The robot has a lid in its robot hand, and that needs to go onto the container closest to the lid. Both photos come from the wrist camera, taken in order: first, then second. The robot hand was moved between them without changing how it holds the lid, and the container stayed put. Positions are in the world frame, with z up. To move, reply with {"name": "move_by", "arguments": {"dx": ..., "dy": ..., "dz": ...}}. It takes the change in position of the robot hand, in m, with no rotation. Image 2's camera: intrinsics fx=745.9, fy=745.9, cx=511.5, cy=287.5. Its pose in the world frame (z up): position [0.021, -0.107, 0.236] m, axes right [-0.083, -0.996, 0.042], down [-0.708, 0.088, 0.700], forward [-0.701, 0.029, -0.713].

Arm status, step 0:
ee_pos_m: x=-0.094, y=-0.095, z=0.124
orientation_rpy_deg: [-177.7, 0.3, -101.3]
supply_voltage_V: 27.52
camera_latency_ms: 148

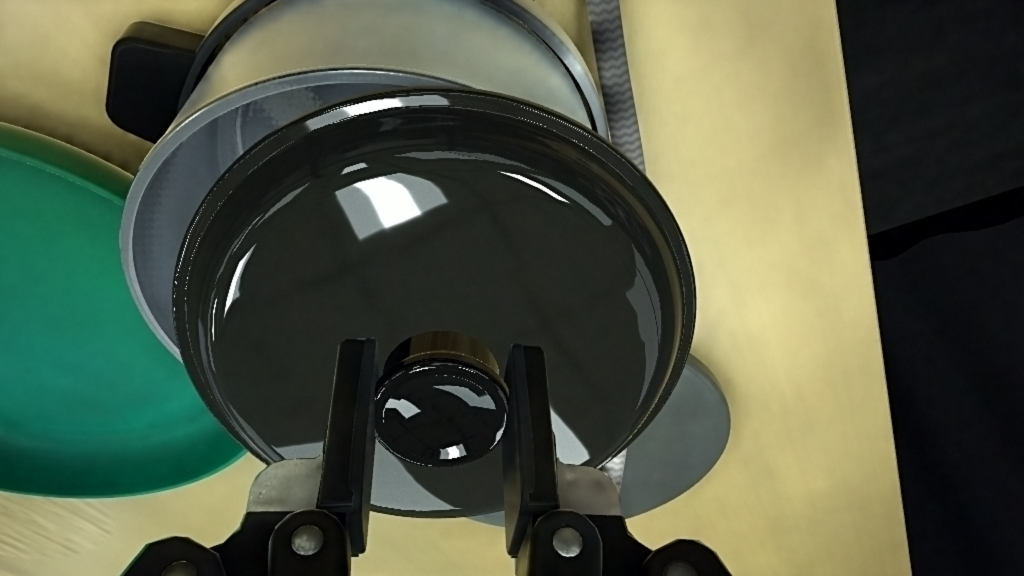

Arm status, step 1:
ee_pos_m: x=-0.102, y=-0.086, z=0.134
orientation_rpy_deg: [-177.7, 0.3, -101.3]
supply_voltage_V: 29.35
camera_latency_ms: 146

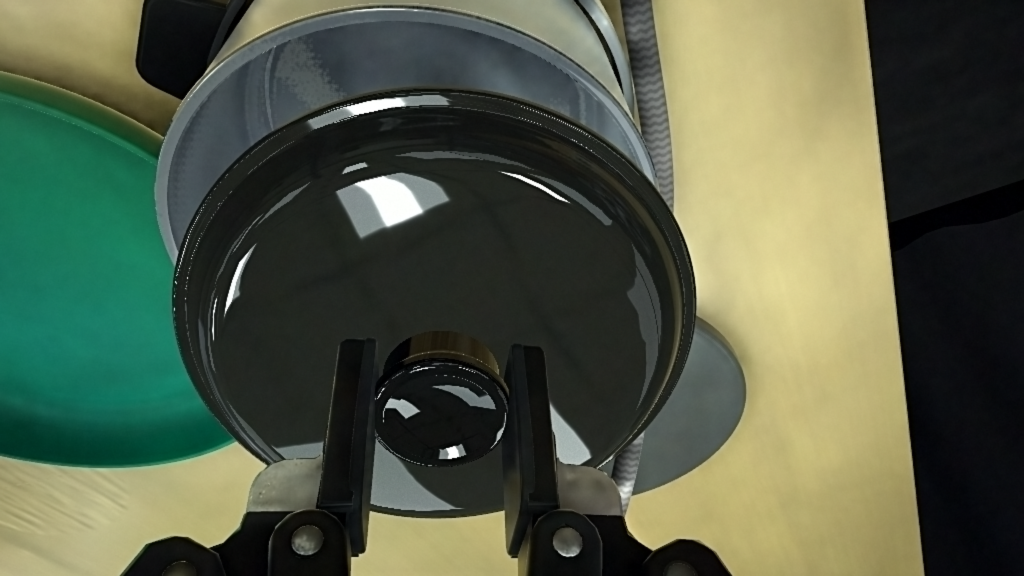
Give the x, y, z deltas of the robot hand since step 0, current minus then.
x=-0.008, y=0.009, z=0.010
